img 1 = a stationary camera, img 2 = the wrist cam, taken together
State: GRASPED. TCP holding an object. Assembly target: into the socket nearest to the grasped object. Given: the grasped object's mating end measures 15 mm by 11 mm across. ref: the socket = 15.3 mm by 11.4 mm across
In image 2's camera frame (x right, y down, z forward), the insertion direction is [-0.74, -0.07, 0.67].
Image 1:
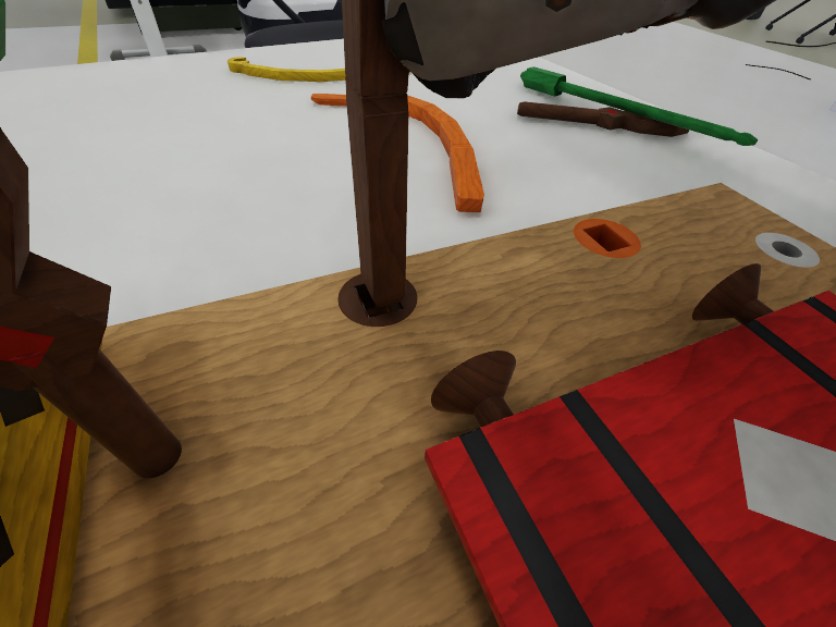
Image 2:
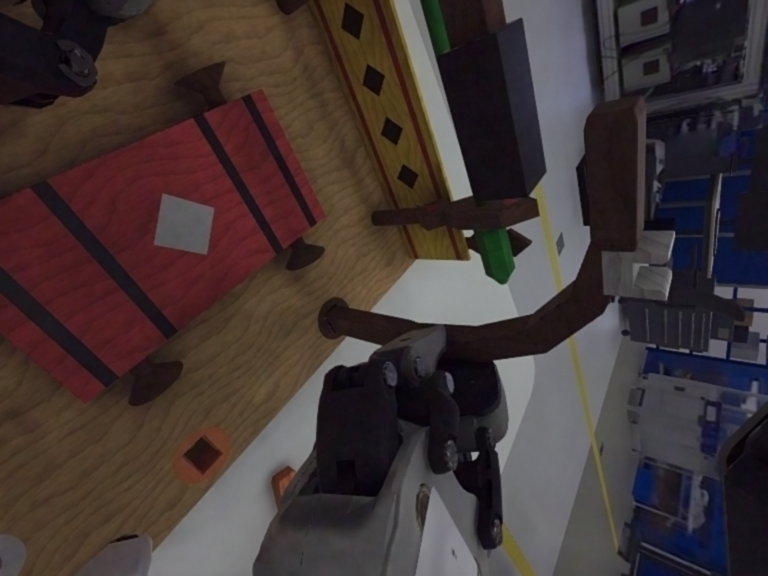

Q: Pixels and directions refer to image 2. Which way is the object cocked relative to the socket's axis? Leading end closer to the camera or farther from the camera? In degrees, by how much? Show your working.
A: If it were straight, the object would be seen about 42° from end-on
It's seen about 43° from end-on
Its rear end leans 43 - 42 = 1° farther from the camera, so its leading end points closer to the camera
Answer: 1° closer
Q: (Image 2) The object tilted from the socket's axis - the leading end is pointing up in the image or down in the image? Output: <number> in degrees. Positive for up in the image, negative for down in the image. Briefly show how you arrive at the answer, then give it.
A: Leading end at (334, 318)
50 mm back along its center line: (394, 332)
If it were straight, that would be at (393, 330)
The difference has a component of 2.1 px down in the image
At about 1.8 px/mm, that's 2.1 / 1.8 = 1.2 mm
Its rear end leans asin(1.2 / 50) = 1° that way, so its leading end points up in the image
Answer: +1
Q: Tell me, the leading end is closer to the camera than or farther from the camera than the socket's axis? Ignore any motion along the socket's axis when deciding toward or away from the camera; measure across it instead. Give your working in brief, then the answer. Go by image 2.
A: Image 2: leading end at (334, 318), socket at (334, 318)
Image 1: leading end at (383, 293), socket at (377, 297)
Let g be the gap along the axis, d the offset away from image 2's camera, and s the offset downward in image 2
s ≈ 0.4 mm
In image 2 it looks 0.1 mm out along the axis: 0.66 g + 0.75 d = 0.1
In image 1 it looks 1.8 mm across the axis (right is positive): -0.85 d + 0.53 s = 1.8
Solving: g = 2.3 mm, d = -1.9 mm
Answer: Closer
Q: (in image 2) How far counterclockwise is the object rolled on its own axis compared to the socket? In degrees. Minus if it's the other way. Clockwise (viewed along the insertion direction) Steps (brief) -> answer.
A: Across its leading end, its midline runs from (330, 323) to (339, 314)
Matched to the socket, that would run from (330, 323) to (339, 314)
So it's rolled about 0°
Answer: 0
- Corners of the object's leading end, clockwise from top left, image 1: (364, 284), (389, 278), (402, 302), (376, 309)
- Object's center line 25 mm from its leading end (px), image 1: (380, 233)
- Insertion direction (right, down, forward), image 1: [-0.04, 0.68, 0.73]
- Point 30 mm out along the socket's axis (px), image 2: (367, 324)
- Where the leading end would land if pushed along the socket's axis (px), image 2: (332, 318)
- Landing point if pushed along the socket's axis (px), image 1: (383, 298)
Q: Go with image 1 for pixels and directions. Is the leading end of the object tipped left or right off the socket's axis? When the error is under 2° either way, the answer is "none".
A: none
